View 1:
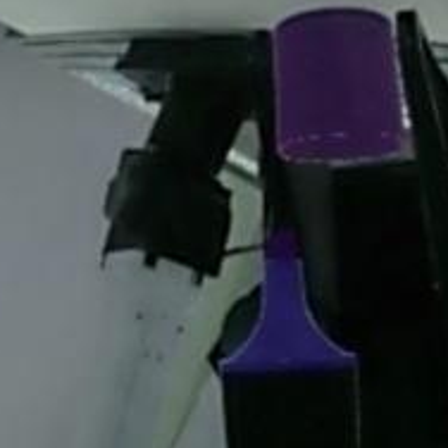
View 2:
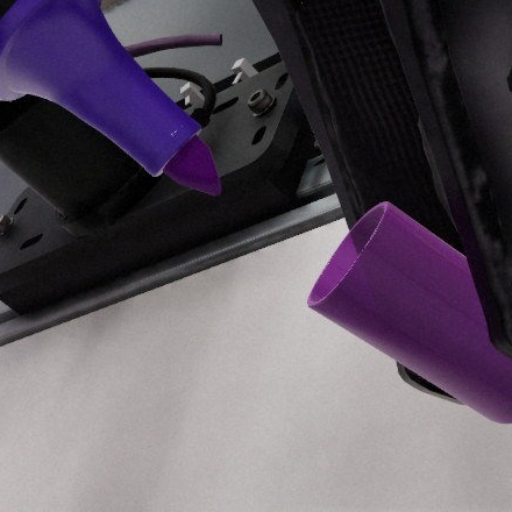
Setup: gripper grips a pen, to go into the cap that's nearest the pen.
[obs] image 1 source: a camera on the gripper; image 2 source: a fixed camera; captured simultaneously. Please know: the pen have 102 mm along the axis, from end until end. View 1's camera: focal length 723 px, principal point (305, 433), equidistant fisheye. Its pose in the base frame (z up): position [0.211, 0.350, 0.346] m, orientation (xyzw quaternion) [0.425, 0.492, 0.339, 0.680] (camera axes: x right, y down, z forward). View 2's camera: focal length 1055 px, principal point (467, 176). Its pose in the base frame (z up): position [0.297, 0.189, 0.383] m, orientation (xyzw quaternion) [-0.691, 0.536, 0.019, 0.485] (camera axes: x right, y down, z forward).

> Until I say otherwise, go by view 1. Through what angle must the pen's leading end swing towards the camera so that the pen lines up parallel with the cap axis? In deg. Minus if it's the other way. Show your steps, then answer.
If it were straight, the pen would be seen about 75° from end-on
It's seen about 84° from end-on
Its tail end leans 84 - 75 = 9° farther from the camera, so its leading end points closer to the camera
Answer: -9
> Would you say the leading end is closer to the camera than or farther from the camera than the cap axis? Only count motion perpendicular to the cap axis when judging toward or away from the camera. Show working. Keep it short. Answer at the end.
View 1: leading end at (280, 228), cap at (342, 147)
View 2: leading end at (221, 191), cap at (345, 254)
Let g be the gap along the axis, d the offset away from view 1's camera, and s the offset to the right in view 1
s ≈ -13.4 mm
In view 1 it looks 15.2 mm out along the axis: 0.93 g + 0.35 d + 0.02 s = 15.2
In view 2 it looks 1.8 mm across the axis (down is positive): -0.99 d + 0.13 s = 1.8
Solving: g = 18.0 mm, d = -3.6 mm
Answer: Closer
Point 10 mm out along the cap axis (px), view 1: (345, 192)
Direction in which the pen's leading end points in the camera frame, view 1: [-0.05, -0.98, -0.17]
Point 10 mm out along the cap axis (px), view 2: (282, 212)
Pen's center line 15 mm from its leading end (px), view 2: (123, 104)
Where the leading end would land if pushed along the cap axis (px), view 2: (347, 274)
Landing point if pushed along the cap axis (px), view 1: (276, 145)
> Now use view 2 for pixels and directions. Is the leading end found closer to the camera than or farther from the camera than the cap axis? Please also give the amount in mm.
13.8 mm closer
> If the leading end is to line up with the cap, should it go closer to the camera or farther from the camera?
Farther
